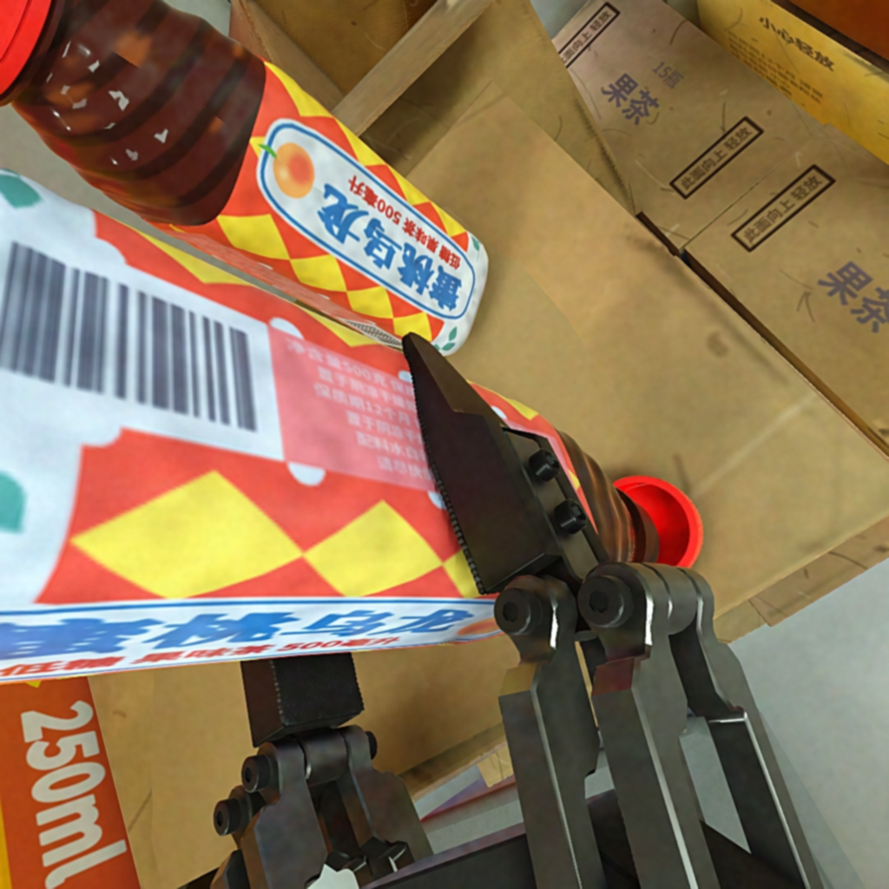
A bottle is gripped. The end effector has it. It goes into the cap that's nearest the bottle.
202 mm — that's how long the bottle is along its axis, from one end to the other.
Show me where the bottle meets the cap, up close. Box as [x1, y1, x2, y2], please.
[390, 390, 820, 820]
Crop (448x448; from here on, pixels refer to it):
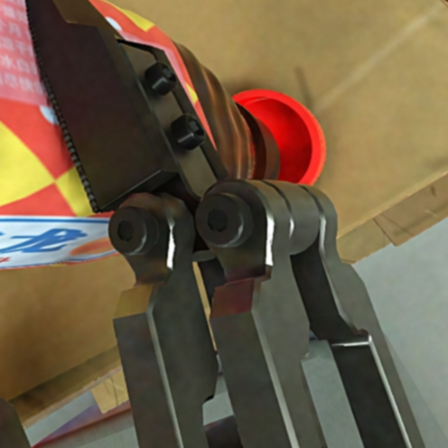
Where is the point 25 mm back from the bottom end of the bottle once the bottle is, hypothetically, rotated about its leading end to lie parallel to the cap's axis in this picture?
(207, 160)
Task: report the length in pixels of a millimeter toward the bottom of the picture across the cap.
2.9
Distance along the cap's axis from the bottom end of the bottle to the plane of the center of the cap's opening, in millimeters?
Hard to tell from nearly end-on: probably 0 to 23 mm. A look from the side would help.
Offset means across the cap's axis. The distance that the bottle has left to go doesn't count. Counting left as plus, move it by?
-6.2 mm
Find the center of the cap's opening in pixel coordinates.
(259, 146)
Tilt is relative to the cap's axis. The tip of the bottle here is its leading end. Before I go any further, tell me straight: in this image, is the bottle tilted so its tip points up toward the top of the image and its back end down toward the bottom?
No
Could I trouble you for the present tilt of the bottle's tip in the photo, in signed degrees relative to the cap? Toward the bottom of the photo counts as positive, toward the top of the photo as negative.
+4°
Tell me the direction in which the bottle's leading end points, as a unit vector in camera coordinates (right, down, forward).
[0.69, 0.20, 0.70]
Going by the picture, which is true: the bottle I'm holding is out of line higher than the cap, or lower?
lower
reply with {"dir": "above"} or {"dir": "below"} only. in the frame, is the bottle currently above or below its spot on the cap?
{"dir": "below"}
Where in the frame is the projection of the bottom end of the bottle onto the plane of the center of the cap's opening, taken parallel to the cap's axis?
(241, 161)
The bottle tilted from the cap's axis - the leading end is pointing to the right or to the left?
right
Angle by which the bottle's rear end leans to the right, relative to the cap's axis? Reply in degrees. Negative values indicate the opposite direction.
-12
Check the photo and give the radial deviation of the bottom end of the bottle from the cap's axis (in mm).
8.0 mm
